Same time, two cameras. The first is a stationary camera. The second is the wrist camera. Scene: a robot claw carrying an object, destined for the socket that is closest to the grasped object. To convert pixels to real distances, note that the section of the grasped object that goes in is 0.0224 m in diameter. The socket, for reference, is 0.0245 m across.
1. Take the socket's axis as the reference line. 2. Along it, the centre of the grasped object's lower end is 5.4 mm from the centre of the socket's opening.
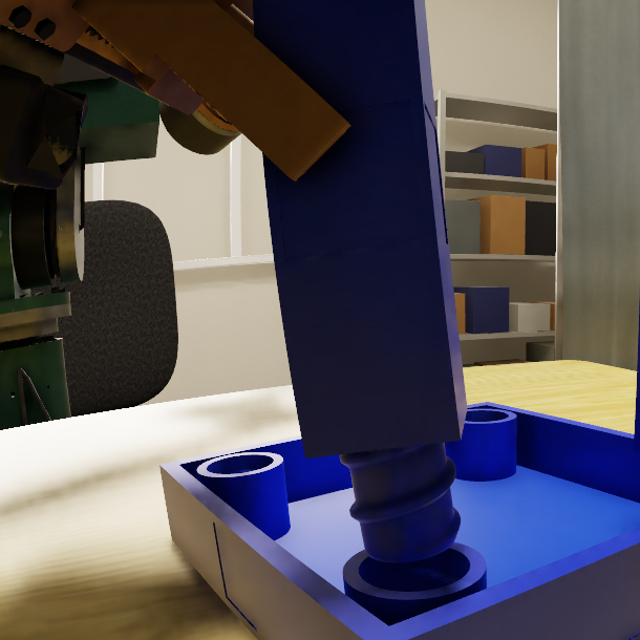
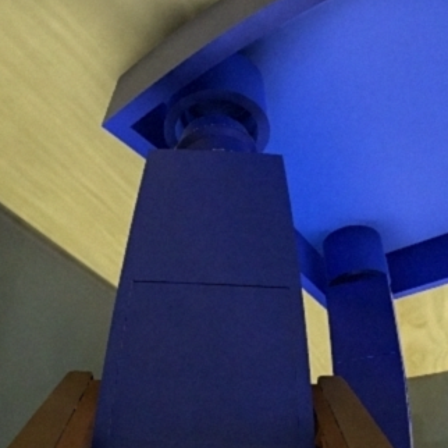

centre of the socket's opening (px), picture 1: [414, 566]
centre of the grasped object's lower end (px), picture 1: [411, 544]
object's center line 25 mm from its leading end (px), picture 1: [393, 430]
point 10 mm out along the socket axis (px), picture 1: [411, 523]
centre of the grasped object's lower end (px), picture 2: [215, 143]
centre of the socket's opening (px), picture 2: [216, 132]
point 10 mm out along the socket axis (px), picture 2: [216, 154]
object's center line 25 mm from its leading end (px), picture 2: [212, 200]
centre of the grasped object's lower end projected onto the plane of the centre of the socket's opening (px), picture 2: [215, 132]
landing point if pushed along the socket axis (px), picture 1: [413, 566]

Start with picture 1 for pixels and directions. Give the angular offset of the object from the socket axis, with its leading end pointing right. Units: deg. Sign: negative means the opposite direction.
6

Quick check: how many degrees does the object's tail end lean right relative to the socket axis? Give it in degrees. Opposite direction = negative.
-6
